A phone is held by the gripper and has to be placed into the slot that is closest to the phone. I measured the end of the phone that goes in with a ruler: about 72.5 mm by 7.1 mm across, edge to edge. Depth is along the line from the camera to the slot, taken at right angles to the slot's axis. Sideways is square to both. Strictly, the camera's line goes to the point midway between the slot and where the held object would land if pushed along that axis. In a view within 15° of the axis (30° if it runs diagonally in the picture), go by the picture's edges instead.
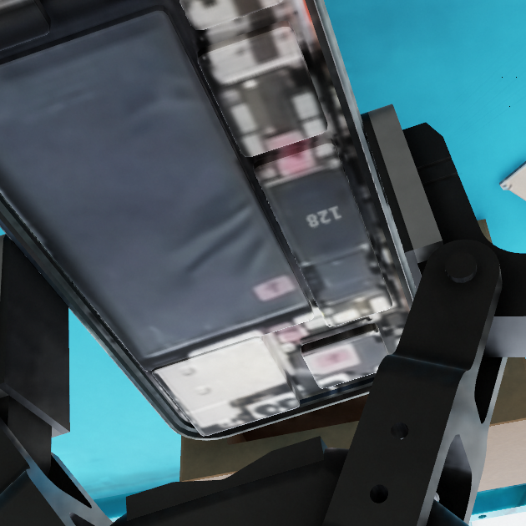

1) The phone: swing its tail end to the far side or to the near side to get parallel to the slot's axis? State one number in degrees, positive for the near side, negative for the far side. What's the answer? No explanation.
3.5
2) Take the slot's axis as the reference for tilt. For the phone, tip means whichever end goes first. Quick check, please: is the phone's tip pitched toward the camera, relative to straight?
Yes
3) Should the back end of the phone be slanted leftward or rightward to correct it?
It should be slanted rightward.
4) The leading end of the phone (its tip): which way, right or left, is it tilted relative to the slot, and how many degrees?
Right, 3.4°
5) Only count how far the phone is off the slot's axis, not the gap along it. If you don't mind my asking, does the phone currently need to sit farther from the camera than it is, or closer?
farther
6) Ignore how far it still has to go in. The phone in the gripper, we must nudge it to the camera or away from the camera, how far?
Away from the camera, 7.4 mm.
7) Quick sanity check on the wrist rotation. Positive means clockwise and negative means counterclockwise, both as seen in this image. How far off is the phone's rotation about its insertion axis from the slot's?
-5.2°
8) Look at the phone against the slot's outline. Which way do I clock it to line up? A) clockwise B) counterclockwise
A
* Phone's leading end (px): [313, 400]
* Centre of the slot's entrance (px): [348, 407]
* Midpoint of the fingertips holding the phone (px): [202, 195]
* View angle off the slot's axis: 31.2°
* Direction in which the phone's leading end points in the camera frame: [0.26, 0.64, 0.72]
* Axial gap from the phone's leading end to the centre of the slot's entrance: 22.5 mm
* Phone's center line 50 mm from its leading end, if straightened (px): [264, 291]
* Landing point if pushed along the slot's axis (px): [330, 438]
